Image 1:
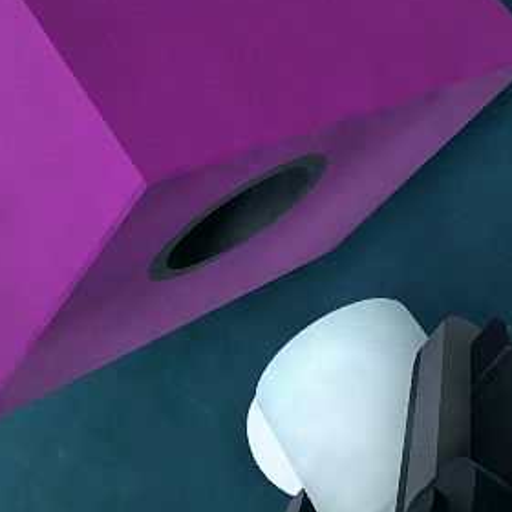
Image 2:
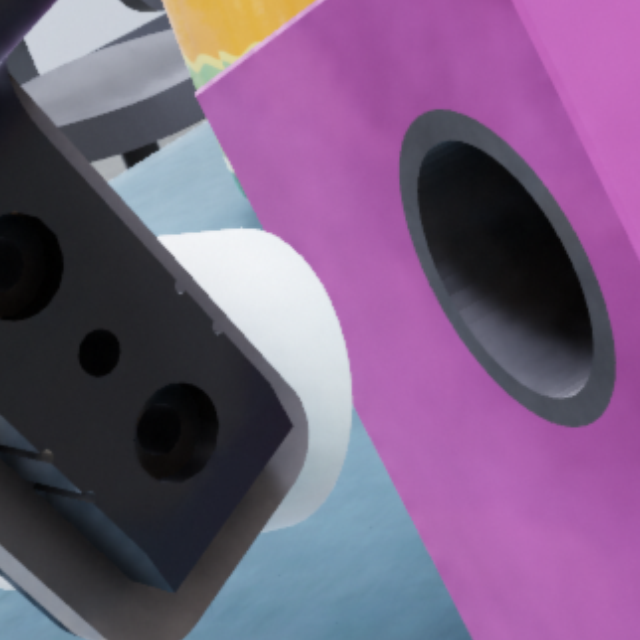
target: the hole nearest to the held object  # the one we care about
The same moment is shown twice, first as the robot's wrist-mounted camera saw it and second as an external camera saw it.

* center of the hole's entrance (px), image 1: (241, 218)
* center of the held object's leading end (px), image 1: (334, 359)
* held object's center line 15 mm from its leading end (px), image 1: (390, 444)
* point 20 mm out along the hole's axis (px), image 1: (316, 328)
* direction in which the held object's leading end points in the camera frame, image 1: [-0.51, -0.65, 0.56]
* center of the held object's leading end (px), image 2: (258, 378)
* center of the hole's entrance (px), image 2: (501, 271)
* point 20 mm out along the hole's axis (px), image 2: (316, 373)
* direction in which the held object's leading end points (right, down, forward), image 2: [0.70, -0.08, 0.71]
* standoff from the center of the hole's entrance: 25.4 mm
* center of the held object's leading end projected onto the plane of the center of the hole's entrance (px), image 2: (499, 247)
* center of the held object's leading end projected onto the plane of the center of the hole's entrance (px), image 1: (236, 216)

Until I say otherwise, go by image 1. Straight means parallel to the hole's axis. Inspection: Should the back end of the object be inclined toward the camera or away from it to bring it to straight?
The back end should be inclined 24.4° away from the camera.

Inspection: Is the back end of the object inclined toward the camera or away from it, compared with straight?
The back end is inclined 24.4° toward the camera.

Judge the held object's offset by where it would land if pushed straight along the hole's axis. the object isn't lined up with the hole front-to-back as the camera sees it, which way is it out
forward, toward the camera

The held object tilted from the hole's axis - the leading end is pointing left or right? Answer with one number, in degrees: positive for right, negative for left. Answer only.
1.2

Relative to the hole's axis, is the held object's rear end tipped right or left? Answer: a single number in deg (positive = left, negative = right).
1.2

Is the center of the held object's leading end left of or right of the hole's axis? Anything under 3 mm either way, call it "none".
none

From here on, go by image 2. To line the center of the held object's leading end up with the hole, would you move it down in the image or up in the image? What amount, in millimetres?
down, 2.0 mm

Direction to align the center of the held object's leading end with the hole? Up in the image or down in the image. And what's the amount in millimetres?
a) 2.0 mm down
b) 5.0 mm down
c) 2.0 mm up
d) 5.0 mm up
a
